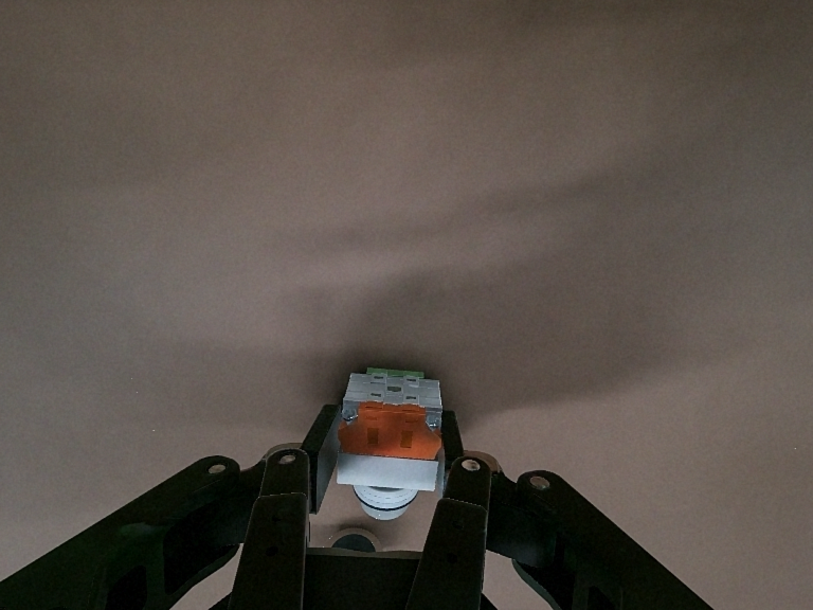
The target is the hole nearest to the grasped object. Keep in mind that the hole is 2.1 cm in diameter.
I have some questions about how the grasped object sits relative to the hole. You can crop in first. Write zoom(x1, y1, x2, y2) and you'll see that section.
zoom(220, 310, 520, 610)
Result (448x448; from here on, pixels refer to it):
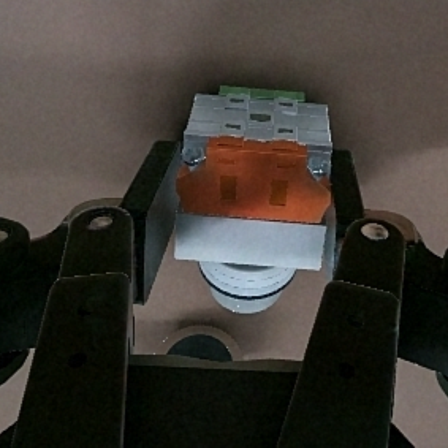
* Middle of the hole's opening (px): (197, 367)
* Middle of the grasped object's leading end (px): (246, 281)
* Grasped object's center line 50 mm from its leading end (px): (258, 134)
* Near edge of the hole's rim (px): (194, 404)
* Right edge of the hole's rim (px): (233, 367)
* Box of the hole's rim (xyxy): [161, 334, 233, 403]
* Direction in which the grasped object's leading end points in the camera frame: [-0.08, 0.93, 0.36]
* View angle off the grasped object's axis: 42.0°
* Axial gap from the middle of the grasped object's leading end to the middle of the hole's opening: 32.4 mm
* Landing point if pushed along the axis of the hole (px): (240, 360)
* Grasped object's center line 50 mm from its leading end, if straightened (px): (256, 134)
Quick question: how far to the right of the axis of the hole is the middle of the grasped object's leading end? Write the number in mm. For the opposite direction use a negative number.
12.9
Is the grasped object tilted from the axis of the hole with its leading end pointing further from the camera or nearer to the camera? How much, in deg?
Nearer, 0.3°
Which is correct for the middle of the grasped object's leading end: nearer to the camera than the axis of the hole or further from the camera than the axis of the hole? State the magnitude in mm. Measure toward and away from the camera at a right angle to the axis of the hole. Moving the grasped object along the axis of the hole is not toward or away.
Further, 2.0 mm
